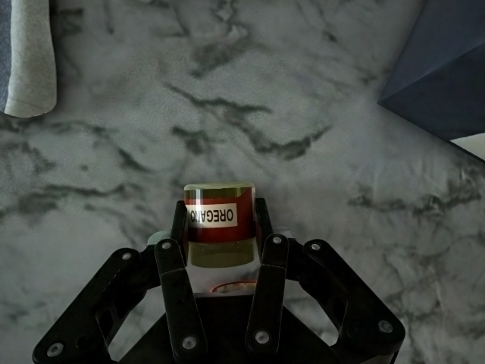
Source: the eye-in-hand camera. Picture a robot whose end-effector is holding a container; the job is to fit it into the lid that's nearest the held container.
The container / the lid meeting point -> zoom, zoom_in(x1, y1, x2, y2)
zoom_in(120, 160, 300, 340)
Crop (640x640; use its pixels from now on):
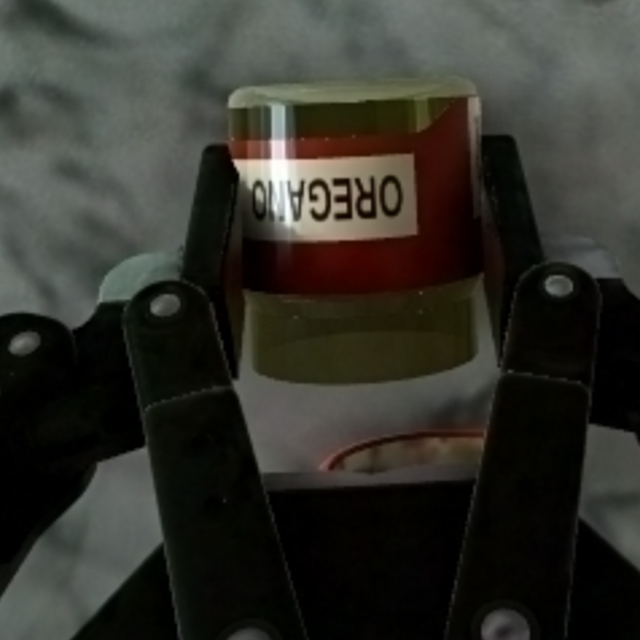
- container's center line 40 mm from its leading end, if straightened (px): (357, 129)
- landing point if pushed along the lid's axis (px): (370, 472)
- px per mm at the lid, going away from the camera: 1.7
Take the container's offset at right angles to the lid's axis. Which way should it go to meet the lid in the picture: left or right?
Right
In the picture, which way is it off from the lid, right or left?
left
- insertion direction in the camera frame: [0.04, 1.00, -0.04]
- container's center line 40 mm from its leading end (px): (354, 130)
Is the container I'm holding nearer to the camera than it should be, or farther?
It's nearer than it should be.
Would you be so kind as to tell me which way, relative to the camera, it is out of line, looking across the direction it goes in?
Toward the camera
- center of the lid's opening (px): (439, 462)
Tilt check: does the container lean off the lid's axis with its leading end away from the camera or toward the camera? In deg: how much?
away, 1.7 deg
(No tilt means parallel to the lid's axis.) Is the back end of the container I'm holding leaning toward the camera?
Yes.
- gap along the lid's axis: 20.4 mm
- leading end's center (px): (365, 355)
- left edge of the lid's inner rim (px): (327, 468)
